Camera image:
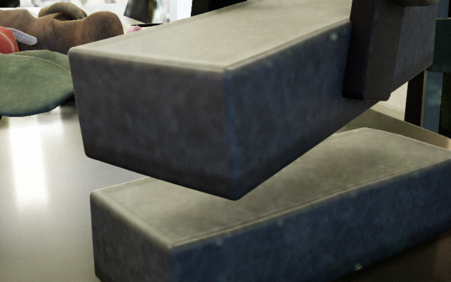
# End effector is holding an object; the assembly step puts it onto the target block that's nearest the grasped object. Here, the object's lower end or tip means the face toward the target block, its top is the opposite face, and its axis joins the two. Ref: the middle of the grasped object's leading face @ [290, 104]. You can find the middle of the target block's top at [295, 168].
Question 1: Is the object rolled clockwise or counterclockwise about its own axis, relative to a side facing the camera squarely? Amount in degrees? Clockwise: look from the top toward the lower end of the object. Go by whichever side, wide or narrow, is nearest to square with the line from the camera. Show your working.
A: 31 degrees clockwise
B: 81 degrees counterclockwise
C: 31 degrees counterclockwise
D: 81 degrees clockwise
Across its lower end, its midline runs from [228, 94] to [363, 116]
Square to the camera, that would run from [213, 106] to [369, 102]
So it's rolled about 31° clockwise
=> A
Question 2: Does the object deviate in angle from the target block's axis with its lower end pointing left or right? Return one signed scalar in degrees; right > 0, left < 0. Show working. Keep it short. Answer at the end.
Lower end at [290, 104]
20 mm back along its center line: [288, 41]
If it were straight, that would be at [291, 40]
The difference has a component of 2.4 px left
At about 3.31 px/mm, that's 2.4 / 3.31 = 0.7 mm
Its top leans asin(0.7 / 20) = 2° that way, so its lower end points right
=> +2
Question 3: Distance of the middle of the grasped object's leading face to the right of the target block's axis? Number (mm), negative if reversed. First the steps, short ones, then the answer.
Lower end at [290, 104], target block at [295, 168]
Gap along the axis ≈ 22.5 mm
Pushed straight on, it lands at [288, 172]
Its miss has a component of 6.6 px left
Scale that way ≈ 3.06 px/mm
Offset = 6.6 / 3.06 = 2.2 mm
=> -2.2
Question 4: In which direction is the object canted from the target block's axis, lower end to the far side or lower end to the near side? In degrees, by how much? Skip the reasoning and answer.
Far side, 7 degrees
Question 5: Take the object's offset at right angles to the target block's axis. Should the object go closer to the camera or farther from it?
Farther
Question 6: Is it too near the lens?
Yes
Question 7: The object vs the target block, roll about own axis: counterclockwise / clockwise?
Counterclockwise
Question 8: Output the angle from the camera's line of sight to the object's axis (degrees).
72 degrees
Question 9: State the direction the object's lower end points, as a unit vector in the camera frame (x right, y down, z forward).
[0.06, 0.93, 0.37]
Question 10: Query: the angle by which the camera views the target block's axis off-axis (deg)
72 degrees
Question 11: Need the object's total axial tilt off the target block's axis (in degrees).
7 degrees
